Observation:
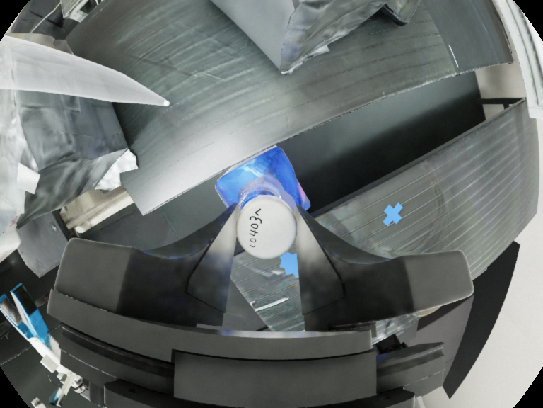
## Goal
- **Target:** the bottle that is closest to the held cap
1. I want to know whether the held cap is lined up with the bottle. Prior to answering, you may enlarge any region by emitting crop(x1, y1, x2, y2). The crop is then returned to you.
crop(210, 150, 330, 270)
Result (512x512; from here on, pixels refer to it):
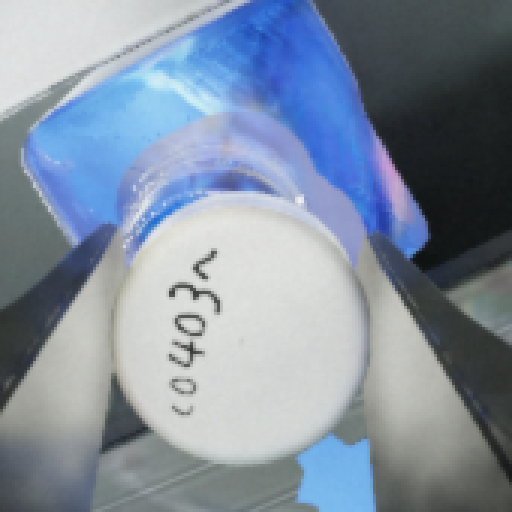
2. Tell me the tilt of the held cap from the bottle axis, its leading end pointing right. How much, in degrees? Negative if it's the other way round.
1
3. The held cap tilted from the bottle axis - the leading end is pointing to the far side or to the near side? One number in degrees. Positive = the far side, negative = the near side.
13
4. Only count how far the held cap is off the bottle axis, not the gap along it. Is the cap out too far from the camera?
Yes
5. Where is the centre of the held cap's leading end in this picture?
(241, 310)
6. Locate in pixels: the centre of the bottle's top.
(207, 279)
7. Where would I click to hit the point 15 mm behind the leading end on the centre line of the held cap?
(241, 327)
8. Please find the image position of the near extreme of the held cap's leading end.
(245, 191)
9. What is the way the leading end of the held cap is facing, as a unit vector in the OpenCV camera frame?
[-0.02, -0.09, 1.00]
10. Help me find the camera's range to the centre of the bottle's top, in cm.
16.3 cm
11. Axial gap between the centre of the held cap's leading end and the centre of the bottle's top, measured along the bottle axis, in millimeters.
5.6 mm
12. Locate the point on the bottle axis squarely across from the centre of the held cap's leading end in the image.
(206, 290)
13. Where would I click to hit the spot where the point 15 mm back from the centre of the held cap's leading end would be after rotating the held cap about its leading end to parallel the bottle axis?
(242, 347)
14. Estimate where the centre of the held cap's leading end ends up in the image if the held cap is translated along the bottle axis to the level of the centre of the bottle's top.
(241, 298)
